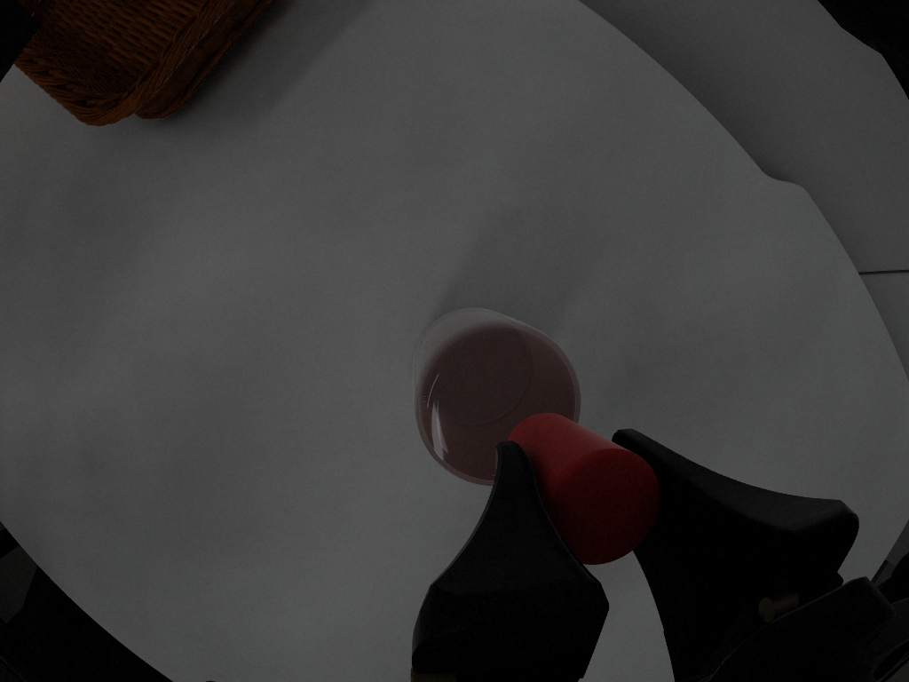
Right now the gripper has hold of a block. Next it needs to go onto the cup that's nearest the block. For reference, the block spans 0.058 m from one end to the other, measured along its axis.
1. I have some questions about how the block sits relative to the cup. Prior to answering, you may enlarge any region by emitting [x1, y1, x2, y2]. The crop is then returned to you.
[360, 280, 690, 610]
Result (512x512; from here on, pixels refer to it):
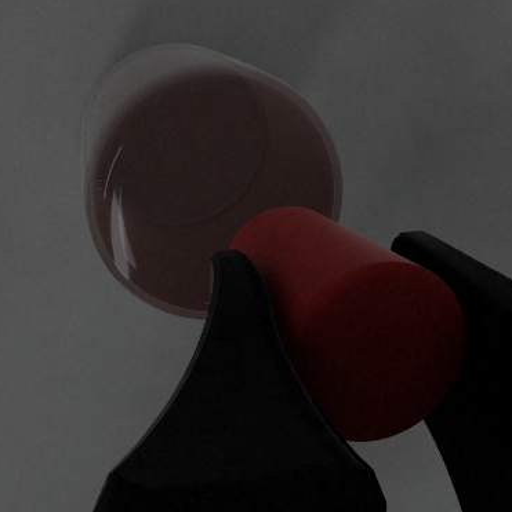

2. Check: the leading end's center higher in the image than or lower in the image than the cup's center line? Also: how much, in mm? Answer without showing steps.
lower, 14.0 mm

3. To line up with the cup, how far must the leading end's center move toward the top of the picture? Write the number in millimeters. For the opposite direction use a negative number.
14.0

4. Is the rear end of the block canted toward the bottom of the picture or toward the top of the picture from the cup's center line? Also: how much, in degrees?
up, 7°

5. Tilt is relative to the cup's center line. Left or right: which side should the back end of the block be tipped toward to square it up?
Right

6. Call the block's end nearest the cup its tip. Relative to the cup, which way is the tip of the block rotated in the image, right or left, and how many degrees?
Right, 2 degrees

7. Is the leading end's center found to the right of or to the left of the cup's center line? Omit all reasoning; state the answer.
right
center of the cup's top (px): (222, 205)
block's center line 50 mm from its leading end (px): (362, 339)
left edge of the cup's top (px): (94, 207)
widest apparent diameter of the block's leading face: 126 px
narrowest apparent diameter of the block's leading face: 116 px
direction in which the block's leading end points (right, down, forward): [-0.03, 0.03, 1.00]
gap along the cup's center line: 3.4 mm
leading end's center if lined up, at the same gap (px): (225, 209)
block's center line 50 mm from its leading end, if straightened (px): (368, 374)
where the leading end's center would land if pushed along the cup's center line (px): (282, 262)
